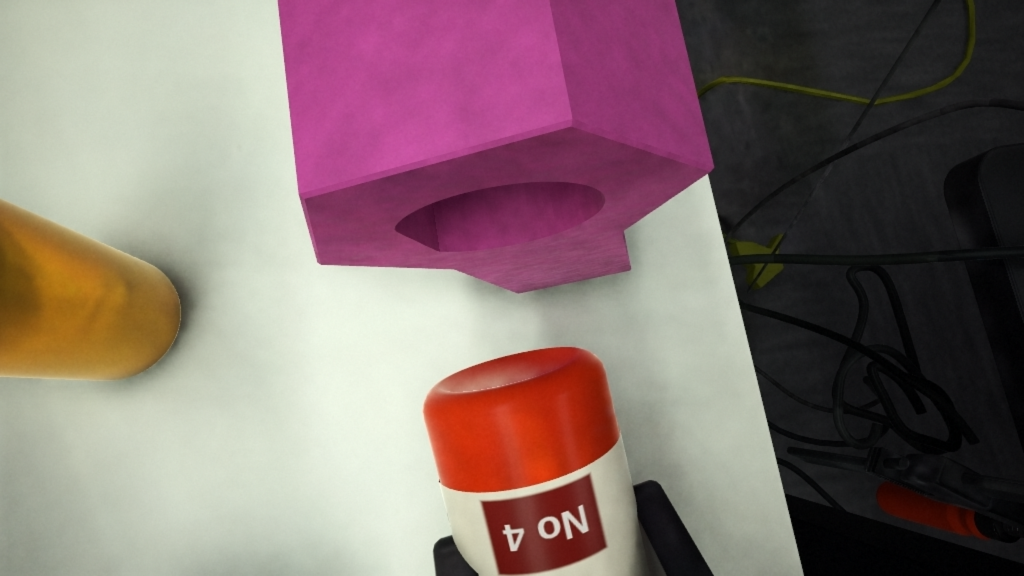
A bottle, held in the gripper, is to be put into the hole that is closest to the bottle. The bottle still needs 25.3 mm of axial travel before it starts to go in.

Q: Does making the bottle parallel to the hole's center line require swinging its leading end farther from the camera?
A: Yes
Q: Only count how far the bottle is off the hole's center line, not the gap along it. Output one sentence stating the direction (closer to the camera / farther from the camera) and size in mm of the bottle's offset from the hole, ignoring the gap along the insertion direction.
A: The bottle is 3 mm farther from the camera.
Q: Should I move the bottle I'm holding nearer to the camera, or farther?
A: I should move it nearer.
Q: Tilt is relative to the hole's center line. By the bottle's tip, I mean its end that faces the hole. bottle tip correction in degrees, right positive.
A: 5
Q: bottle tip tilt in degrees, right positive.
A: -5
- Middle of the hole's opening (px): [499, 222]
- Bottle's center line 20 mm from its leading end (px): [534, 476]
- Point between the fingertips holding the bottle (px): [549, 538]
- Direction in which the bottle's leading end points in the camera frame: [-0.24, -0.97, -0.06]
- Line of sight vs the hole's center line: 74°
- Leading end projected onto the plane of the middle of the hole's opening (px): [485, 229]
